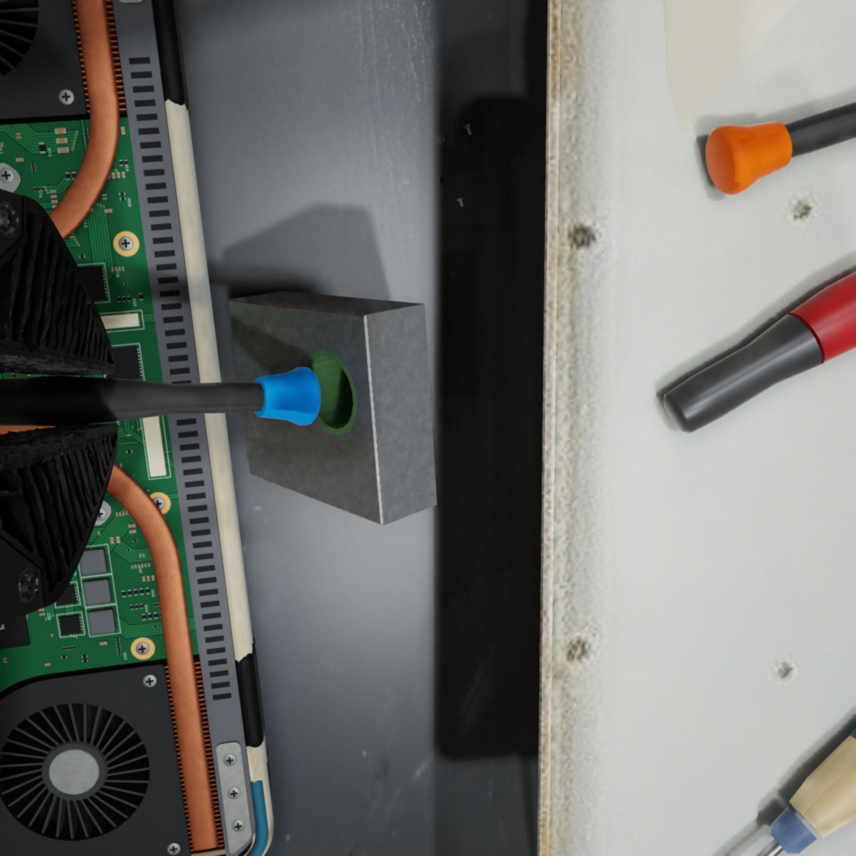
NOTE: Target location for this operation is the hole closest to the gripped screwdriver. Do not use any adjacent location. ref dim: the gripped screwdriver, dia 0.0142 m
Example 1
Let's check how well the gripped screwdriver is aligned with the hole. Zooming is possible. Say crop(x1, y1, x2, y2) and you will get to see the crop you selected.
crop(110, 260, 400, 550)
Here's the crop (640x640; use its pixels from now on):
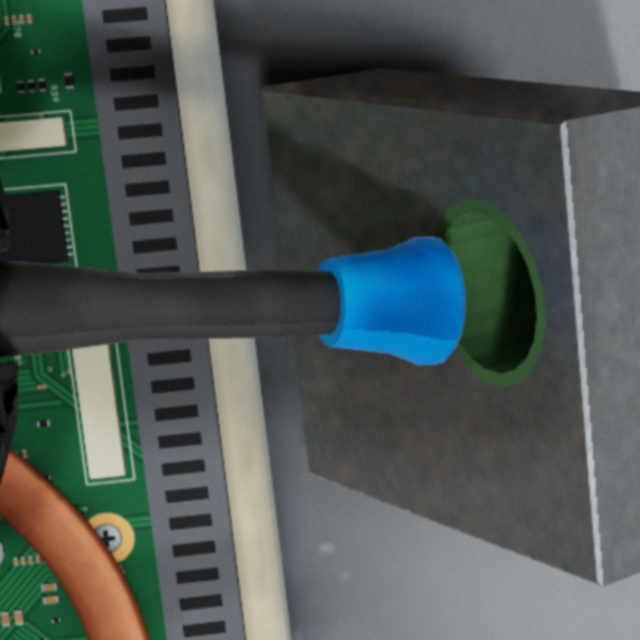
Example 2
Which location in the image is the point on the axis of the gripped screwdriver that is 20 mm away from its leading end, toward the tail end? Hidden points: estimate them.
(271, 303)
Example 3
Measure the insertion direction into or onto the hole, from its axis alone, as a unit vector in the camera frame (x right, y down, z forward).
[0.74, -0.23, 0.64]
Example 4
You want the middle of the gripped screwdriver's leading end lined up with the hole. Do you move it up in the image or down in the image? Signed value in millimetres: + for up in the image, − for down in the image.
-0.4
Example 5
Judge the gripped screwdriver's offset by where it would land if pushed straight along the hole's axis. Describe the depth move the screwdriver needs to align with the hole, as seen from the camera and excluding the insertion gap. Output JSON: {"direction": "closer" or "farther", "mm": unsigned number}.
{"direction": "closer", "mm": 1.6}
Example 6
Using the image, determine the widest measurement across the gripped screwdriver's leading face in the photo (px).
128 px
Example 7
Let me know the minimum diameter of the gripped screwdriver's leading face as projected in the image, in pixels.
53 px
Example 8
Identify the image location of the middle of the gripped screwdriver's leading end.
(442, 300)
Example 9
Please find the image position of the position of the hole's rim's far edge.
(442, 304)
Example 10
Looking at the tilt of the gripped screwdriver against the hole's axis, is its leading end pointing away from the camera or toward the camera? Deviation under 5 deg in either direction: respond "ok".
Toward
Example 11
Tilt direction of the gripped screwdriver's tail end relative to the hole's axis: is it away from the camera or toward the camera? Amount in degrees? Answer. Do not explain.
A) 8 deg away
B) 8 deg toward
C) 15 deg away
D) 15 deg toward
A
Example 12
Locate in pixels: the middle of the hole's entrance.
(486, 293)
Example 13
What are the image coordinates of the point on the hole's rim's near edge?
(532, 281)
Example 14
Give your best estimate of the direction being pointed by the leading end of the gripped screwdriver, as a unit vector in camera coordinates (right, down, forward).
[0.85, -0.04, 0.53]
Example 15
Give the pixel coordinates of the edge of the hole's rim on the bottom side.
(506, 372)
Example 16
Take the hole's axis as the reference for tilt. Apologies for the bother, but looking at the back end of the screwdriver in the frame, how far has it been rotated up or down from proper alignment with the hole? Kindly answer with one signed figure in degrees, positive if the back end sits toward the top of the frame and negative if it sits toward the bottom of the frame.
+12°
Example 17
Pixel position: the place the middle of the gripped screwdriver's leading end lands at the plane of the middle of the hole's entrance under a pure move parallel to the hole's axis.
(477, 291)
